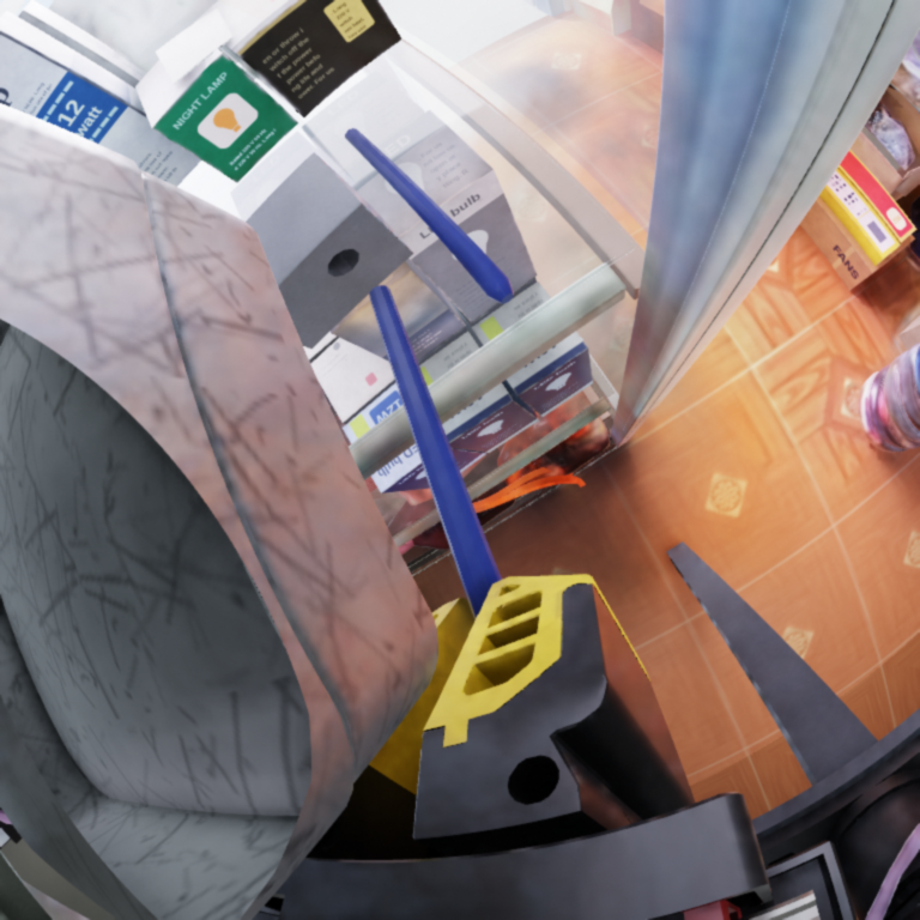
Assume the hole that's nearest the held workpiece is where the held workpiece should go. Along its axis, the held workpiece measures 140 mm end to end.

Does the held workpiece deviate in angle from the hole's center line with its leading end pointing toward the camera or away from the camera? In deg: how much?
13° away

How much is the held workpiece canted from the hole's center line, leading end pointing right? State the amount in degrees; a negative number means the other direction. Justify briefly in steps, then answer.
Leading end at [379, 293]
50 mm back along its center line: [417, 402]
If it were straight, that would be at [457, 395]
The difference has a component of 35.4 px left
At about 3.17 px/mm, that's 35.4 / 3.17 = 11.2 mm
Its tail end leans asin(11.2 / 50) = 13° that way, so its leading end points right
Answer: 13
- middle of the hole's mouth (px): [343, 263]
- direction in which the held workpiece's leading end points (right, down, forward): [-0.33, -0.86, 0.38]
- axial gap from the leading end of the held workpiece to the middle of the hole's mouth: 21.7 mm
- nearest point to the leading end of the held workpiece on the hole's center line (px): [370, 298]
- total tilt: 18°
